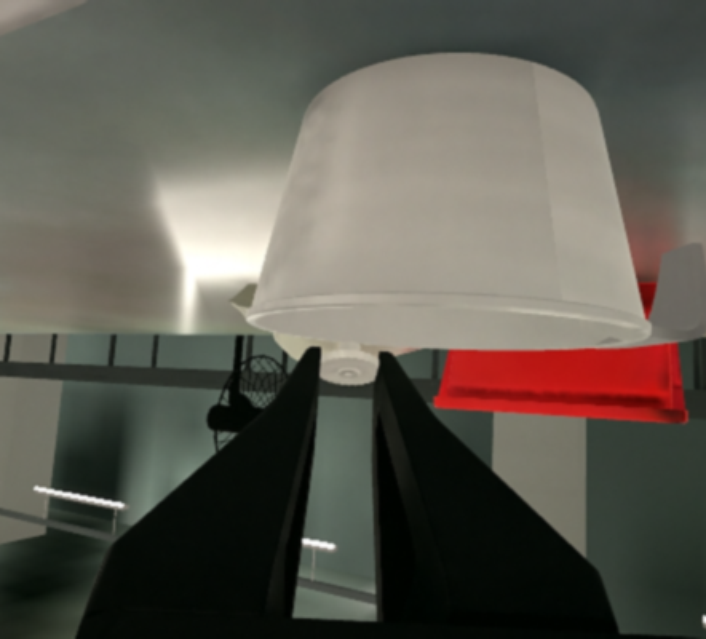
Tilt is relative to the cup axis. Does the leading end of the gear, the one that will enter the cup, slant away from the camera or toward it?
away
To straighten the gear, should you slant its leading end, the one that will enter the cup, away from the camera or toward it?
toward
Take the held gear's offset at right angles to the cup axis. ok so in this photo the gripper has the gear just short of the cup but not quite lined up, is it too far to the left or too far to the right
too far to the left
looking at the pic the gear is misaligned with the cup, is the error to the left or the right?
to the left
